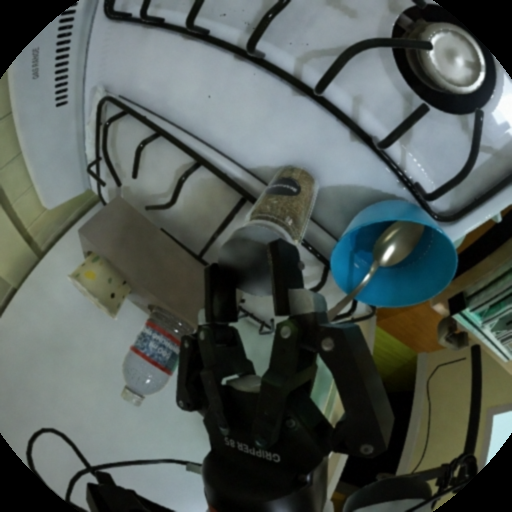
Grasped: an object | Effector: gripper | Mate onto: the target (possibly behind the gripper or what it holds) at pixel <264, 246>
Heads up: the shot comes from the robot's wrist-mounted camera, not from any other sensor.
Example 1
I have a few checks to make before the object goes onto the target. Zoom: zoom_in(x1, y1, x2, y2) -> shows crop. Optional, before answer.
zoom_in(230, 190, 330, 290)
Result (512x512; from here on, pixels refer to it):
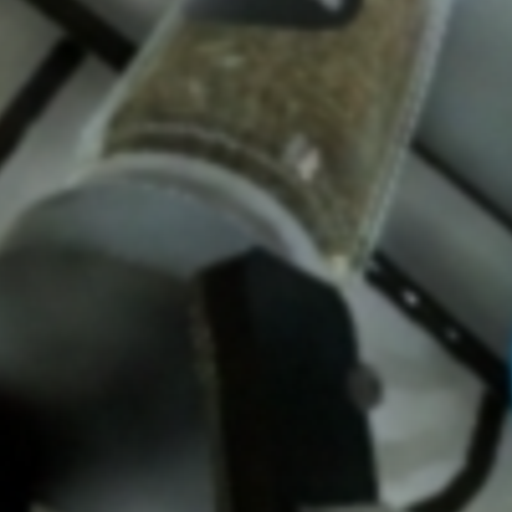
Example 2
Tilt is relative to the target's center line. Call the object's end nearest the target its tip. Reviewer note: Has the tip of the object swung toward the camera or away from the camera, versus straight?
The tip has swung 10° away from the camera.
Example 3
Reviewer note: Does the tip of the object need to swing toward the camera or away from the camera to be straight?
The tip needs to swing 10° toward the camera.
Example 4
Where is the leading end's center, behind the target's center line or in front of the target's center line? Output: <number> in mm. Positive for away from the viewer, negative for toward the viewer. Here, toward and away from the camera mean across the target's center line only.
0.0
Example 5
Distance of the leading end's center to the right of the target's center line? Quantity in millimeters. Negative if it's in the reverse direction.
-0.4
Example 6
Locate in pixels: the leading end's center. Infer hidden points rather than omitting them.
[147, 340]
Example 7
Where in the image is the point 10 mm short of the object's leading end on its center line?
[120, 392]
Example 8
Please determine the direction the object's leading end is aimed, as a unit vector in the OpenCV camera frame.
[0.32, -0.60, 0.73]
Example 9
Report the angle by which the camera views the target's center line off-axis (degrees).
50
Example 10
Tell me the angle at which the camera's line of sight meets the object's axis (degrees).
43
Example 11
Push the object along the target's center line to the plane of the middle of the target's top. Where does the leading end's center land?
[173, 290]
